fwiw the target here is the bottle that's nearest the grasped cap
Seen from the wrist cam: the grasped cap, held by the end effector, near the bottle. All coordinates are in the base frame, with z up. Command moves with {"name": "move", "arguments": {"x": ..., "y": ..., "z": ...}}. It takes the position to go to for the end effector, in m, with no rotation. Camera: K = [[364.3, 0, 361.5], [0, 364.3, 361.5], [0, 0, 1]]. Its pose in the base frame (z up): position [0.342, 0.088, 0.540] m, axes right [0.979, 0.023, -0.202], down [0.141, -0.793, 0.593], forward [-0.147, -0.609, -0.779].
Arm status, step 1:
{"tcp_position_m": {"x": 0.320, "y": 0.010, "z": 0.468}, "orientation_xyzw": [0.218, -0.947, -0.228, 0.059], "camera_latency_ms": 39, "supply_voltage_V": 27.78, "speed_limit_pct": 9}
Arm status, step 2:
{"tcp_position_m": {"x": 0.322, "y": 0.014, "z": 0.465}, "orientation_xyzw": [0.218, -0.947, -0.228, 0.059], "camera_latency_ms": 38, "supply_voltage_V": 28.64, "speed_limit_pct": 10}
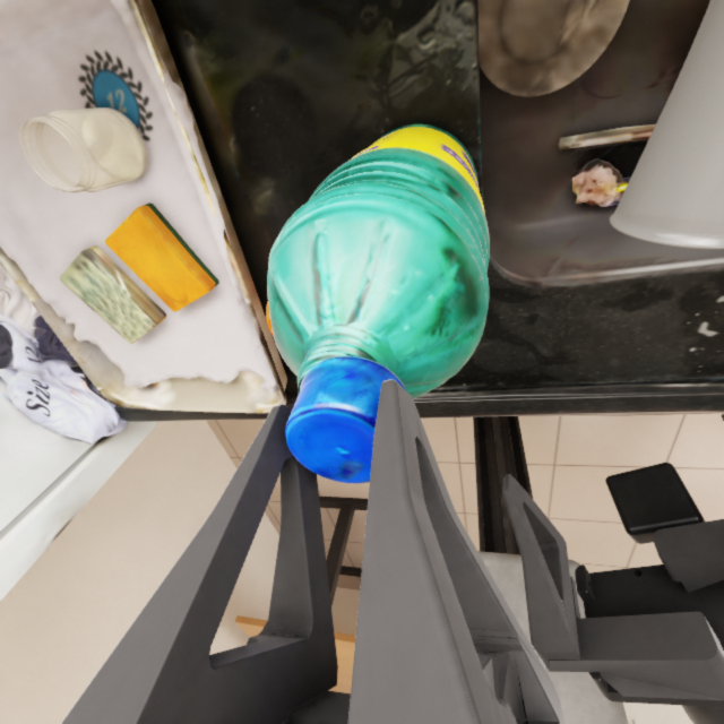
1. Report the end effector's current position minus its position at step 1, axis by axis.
{"x": 0.002, "y": 0.004, "z": -0.003}

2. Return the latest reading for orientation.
[0.218, -0.947, -0.228, 0.059]

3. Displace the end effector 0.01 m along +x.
{"name": "move", "arguments": {"x": 0.332, "y": 0.014, "z": 0.465}}

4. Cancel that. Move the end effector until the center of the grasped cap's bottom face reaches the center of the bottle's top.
{"name": "move", "arguments": {"x": 0.315, "y": 0.011, "z": 0.463}}
